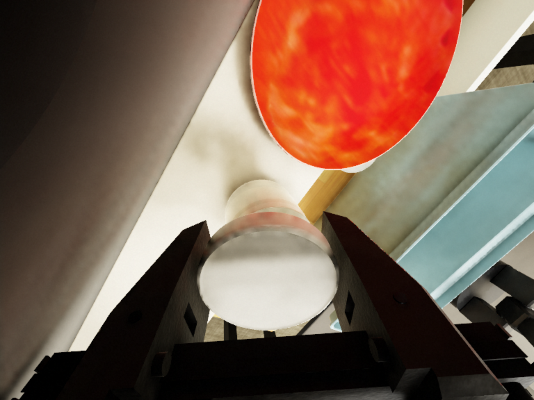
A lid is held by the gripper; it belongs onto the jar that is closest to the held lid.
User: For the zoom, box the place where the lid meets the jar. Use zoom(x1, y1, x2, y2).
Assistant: zoom(140, 150, 380, 390)
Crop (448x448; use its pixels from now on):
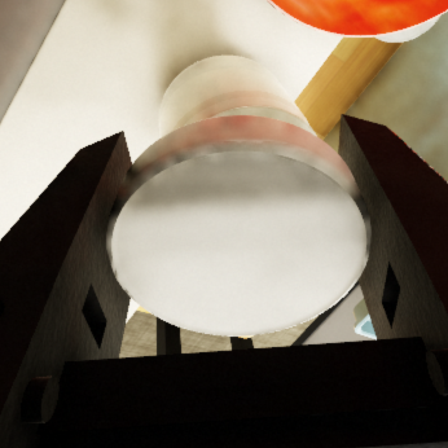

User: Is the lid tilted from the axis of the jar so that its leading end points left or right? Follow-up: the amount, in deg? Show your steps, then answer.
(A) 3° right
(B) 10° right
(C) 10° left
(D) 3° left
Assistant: Leading end at [238, 218]
10 mm back along its center line: [240, 262]
If it were straight, that would be at [250, 260]
The difference has a component of 10.6 px left
At about 6.1 px/mm, that's 10.6 / 6.1 = 1.7 mm
Its back end leans asin(1.7 / 10) = 10° that way, so its leading end points right
=> B

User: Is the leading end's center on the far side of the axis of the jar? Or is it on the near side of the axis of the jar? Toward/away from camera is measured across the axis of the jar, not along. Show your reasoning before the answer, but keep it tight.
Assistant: Leading end at [238, 218], jar at [247, 179]
Gap along the axis ≈ 18.1 mm
Pushed straight on, it lands at [222, 162]
Its miss has a component of 23.8 px to the near side
Scale that way ≈ 3.43 px/mm
Offset = 23.8 / 3.43 = 6.9 mm
=> near side

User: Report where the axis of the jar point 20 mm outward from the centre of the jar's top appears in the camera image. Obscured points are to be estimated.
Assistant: [270, 243]

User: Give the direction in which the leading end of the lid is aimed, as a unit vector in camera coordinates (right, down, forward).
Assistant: [-0.02, -0.44, 0.90]

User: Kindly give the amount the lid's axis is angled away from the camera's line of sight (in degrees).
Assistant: 44

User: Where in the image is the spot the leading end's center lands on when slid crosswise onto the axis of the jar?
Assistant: [267, 236]
